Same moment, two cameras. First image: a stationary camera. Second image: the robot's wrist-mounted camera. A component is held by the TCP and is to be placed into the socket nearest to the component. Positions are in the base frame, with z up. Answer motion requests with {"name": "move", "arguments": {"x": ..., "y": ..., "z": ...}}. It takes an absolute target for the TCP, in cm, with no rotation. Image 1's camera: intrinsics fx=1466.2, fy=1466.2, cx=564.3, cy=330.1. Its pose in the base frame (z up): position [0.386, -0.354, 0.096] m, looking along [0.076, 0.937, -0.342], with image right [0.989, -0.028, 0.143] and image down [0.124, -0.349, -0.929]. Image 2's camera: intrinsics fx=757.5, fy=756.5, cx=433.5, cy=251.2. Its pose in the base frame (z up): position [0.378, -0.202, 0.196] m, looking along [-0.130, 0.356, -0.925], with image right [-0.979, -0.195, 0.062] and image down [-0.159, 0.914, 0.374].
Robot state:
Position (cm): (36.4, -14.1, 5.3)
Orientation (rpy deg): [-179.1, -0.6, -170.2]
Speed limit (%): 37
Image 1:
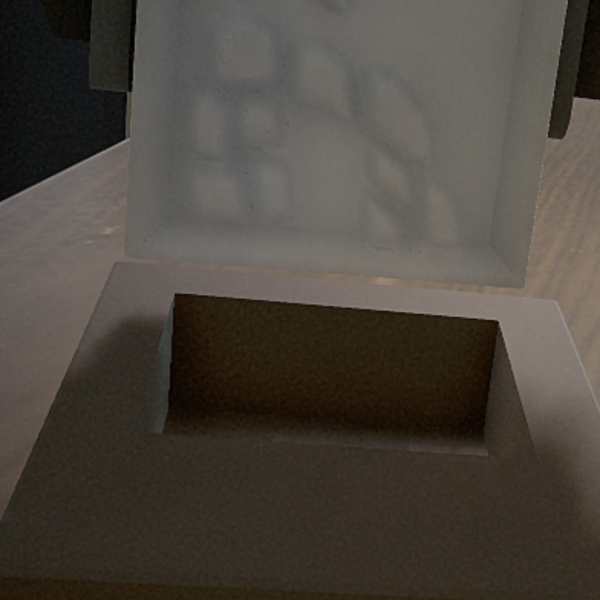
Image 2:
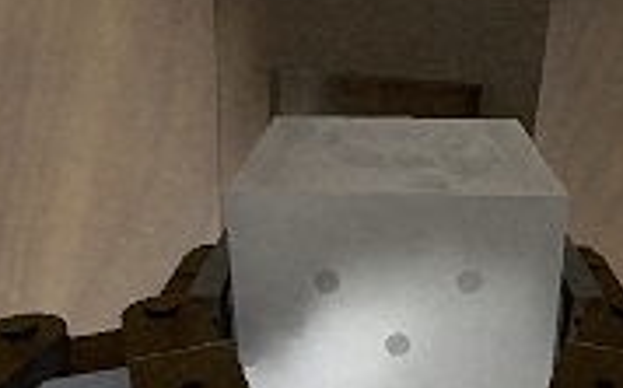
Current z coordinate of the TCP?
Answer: 5.3

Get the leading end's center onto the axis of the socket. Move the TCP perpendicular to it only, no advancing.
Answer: {"name": "move", "arguments": {"x": 36.9, "y": -14.5, "z": 5.3}}

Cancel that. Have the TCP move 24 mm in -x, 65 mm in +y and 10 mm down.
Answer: {"name": "move", "arguments": {"x": 34.0, "y": -7.6, "z": 4.3}}
